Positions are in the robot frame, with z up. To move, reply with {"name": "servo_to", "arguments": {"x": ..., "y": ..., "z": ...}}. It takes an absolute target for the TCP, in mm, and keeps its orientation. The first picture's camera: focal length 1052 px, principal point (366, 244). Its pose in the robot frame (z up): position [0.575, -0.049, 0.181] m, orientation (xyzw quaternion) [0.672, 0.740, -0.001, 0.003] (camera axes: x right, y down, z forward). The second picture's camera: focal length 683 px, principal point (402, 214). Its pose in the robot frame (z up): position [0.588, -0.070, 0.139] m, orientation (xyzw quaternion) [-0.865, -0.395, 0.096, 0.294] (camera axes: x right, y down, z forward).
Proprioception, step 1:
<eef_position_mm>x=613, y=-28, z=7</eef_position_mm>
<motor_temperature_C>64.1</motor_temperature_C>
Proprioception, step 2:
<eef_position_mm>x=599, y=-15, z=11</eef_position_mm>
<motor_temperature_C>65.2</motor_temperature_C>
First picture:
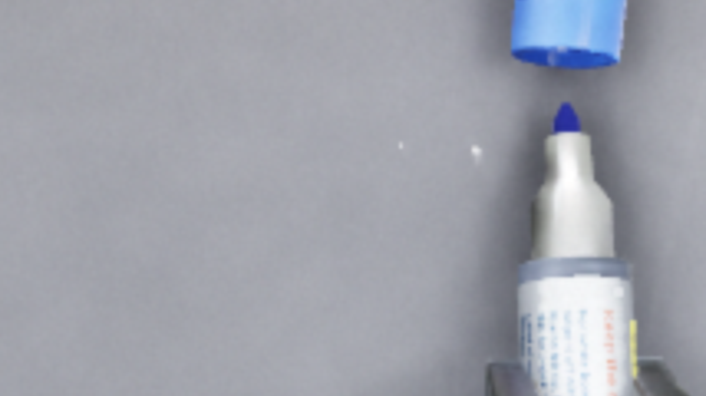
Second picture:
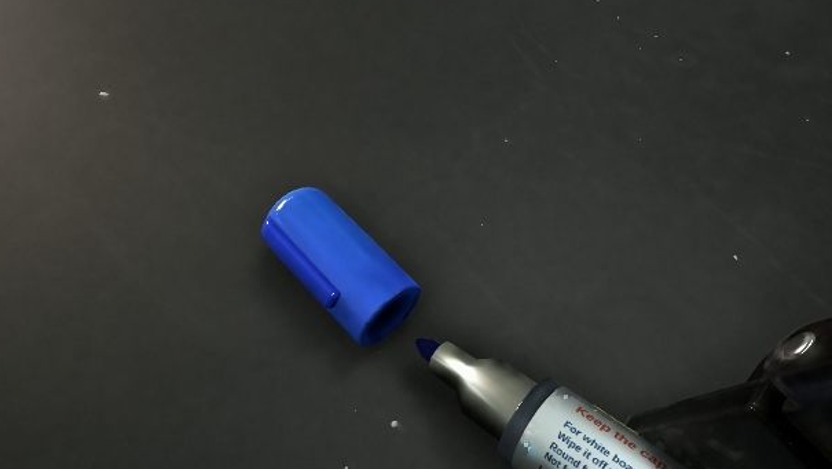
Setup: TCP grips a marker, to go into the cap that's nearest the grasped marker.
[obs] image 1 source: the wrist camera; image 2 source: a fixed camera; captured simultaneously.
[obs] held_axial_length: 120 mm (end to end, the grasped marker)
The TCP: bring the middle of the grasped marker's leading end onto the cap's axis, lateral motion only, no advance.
{"name": "servo_to", "arguments": {"x": 599, "y": -16, "z": 13}}

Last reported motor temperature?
65.2 C

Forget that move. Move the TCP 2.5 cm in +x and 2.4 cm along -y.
{"name": "servo_to", "arguments": {"x": 624, "y": -39, "z": 11}}

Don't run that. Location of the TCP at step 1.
x=613, y=-28, z=7
